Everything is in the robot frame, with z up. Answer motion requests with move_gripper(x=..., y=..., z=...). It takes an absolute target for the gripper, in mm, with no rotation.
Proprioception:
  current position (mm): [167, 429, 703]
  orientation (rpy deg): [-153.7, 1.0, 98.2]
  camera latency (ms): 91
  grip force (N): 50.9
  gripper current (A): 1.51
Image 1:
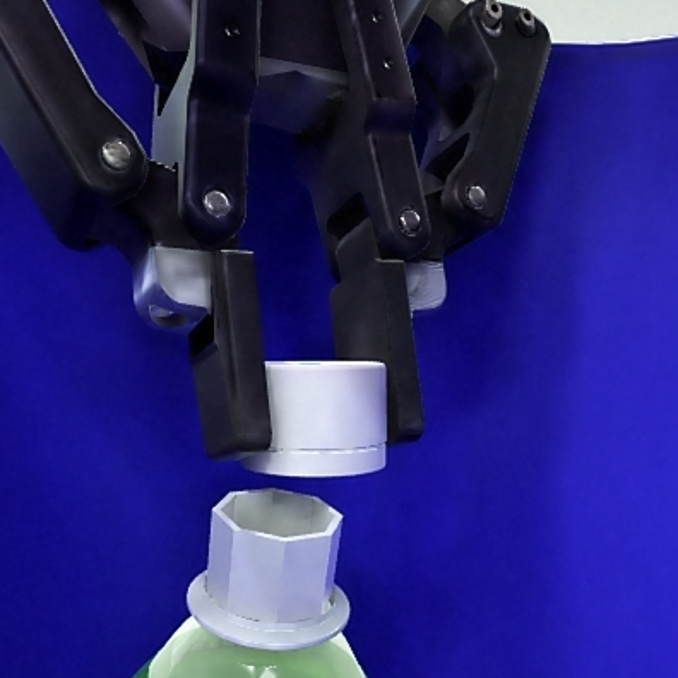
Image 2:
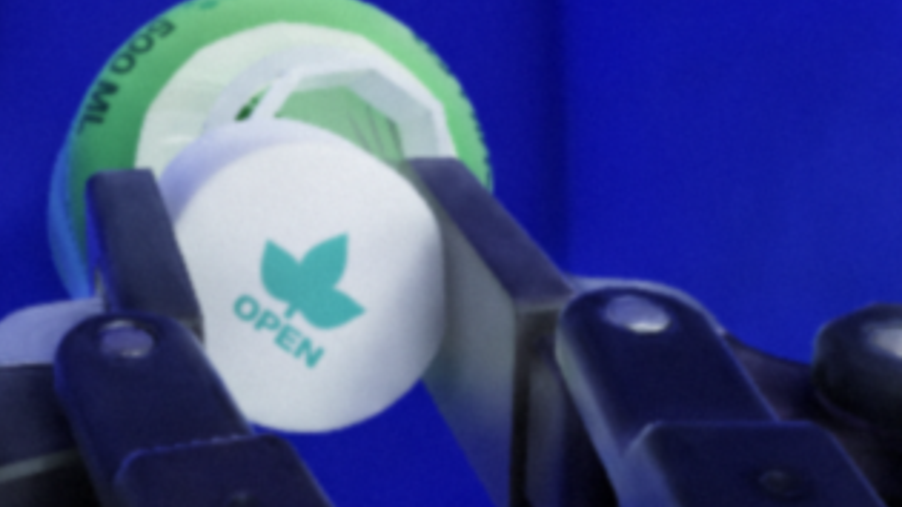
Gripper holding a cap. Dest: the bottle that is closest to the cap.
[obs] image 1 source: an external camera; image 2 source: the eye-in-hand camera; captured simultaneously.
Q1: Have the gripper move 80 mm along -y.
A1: move_gripper(x=167, y=349, z=703)
